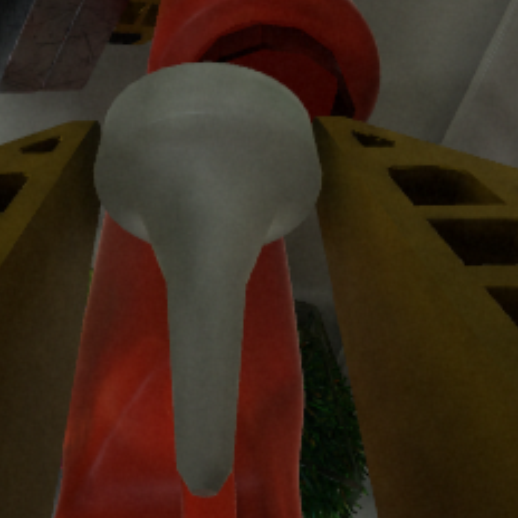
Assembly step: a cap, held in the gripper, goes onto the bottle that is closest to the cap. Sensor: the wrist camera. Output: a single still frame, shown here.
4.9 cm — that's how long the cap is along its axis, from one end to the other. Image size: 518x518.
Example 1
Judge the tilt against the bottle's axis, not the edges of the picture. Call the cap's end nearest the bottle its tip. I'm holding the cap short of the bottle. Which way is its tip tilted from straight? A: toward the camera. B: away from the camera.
A
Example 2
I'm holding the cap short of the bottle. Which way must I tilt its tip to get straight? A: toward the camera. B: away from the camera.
B
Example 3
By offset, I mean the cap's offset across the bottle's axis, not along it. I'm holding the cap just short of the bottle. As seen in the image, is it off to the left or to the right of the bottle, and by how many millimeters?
To the left, 12.8 mm
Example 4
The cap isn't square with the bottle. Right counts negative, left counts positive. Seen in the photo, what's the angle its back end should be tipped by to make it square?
-2°
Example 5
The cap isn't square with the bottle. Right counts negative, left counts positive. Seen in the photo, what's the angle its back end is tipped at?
2°
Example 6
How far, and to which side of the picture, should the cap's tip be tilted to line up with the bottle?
2° to the left
